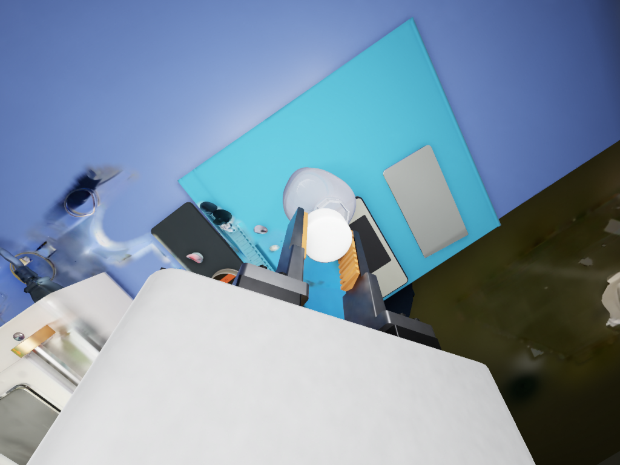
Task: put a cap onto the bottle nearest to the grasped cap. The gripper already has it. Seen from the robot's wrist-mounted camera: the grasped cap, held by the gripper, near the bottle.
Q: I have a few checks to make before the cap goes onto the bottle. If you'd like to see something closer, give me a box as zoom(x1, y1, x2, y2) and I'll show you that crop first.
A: zoom(250, 190, 380, 320)
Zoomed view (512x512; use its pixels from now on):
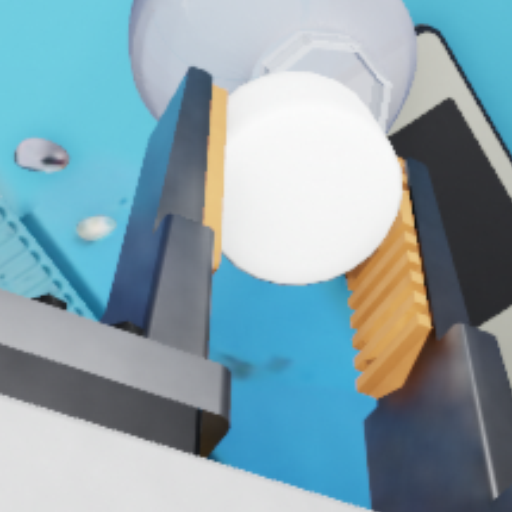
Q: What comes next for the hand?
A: Tilt the cap's back end 10° up in the image, pivoting on its leading end. Shift the cap 11.9 mm right and 3.5 mm up in the image. Then guide it straight on.
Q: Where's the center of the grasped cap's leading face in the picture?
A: [287, 157]
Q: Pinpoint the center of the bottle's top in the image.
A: [328, 104]
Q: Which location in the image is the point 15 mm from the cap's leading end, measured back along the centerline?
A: [303, 198]
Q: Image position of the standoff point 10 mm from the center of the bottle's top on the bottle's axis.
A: [340, 115]
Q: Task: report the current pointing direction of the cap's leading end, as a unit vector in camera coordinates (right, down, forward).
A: [-0.11, -0.41, 0.90]
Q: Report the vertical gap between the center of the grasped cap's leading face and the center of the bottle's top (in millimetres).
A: 24.8 mm
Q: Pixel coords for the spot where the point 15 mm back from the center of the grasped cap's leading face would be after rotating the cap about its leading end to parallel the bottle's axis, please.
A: [305, 182]
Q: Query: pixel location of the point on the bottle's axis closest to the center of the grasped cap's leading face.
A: [360, 134]
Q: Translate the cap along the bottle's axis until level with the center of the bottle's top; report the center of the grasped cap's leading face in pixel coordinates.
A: [264, 124]
